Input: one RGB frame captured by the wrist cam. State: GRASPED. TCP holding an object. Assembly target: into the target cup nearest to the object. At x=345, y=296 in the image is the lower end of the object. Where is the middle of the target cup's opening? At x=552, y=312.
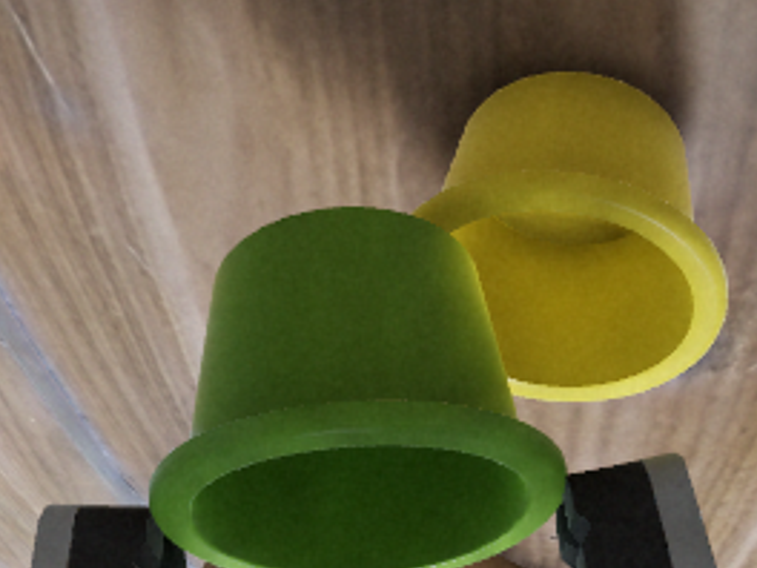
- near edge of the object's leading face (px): x=353, y=203
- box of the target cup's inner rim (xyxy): [416, 212, 694, 389]
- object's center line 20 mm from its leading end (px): x=353, y=412
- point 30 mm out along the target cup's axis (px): x=523, y=481
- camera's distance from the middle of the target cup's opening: 13.3 cm
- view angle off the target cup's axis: 52.1 degrees
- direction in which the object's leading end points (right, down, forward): [-0.07, -0.59, 0.81]
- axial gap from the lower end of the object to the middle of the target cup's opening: 9.5 mm

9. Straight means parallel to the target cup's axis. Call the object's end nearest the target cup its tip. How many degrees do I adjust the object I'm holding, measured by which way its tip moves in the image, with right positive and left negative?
19.0°

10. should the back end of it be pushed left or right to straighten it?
left

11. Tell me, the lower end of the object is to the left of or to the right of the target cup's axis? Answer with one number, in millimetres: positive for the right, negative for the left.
-31.1

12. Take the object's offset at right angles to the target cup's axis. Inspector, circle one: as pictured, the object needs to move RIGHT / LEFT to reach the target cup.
Right

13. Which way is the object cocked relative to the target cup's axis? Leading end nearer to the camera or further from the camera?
further

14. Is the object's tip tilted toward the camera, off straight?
No.

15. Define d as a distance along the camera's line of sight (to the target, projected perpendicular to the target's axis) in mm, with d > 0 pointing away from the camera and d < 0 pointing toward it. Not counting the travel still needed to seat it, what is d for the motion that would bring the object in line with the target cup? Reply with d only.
4.1
